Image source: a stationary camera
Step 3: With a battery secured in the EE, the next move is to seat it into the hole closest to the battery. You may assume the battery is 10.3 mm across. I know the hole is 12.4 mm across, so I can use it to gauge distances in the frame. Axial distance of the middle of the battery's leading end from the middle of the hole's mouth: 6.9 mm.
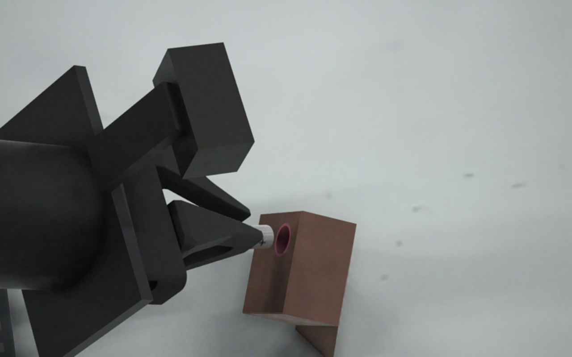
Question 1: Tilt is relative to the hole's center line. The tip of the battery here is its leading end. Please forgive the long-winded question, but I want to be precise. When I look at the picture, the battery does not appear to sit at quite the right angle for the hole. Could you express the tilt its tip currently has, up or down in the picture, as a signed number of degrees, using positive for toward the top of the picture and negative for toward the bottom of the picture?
+12°
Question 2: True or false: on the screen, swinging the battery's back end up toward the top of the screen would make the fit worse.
False
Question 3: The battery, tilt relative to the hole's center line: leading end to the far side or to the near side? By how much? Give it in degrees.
Far side, 13 degrees
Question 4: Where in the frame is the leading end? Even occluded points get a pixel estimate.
[268, 236]
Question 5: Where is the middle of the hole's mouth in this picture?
[282, 239]
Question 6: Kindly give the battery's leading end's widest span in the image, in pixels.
24 px
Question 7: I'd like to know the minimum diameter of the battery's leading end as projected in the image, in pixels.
14 px
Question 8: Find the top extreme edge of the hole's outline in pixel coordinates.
[286, 225]
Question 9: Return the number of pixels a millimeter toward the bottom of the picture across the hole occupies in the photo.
2.3
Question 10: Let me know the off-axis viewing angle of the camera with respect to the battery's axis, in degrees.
54 degrees
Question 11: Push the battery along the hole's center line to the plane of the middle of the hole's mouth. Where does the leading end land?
[282, 240]
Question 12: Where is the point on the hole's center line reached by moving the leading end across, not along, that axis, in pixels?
[268, 236]
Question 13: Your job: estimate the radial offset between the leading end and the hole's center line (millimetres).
0.2 mm
